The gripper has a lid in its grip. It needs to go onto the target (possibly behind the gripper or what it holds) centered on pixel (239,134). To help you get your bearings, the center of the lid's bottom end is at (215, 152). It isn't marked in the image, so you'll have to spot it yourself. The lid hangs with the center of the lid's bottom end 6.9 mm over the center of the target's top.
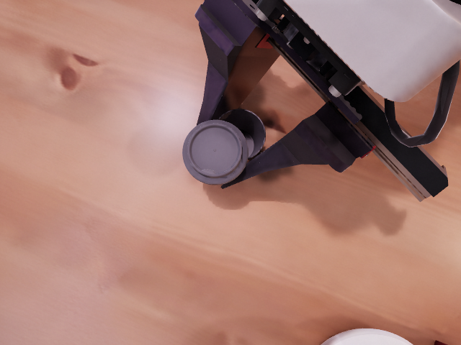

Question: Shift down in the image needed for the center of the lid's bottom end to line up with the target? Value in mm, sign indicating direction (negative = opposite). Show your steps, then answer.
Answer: Lower end at (215, 152), target at (239, 134)
Gap along the axis ≈ 6.9 mm
Pushed straight on, it lands at (216, 154)
Its miss has a component of 20.1 px down in the image
Scale that way ≈ 1.71 px/mm
Offset = 20.1 / 1.71 = 11.8 mm
So: -11.8
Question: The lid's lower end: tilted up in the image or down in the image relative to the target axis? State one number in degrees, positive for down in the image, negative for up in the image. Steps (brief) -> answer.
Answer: Lower end at (215, 152)
10 mm back along its center line: (214, 148)
If it were straight, that would be at (214, 149)
The difference has a component of 1.2 px up in the image
At about 1.88 px/mm, that's 1.2 / 1.88 = 0.6 mm
Its rear end leans asin(0.6 / 10) = 3° that way, so its lower end points down in the image
So: 3
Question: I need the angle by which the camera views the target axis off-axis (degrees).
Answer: 12°
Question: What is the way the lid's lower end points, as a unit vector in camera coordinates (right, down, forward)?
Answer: [0.02, 0.16, 0.99]
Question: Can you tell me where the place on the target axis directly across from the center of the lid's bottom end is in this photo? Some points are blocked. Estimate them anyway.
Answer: (239, 131)
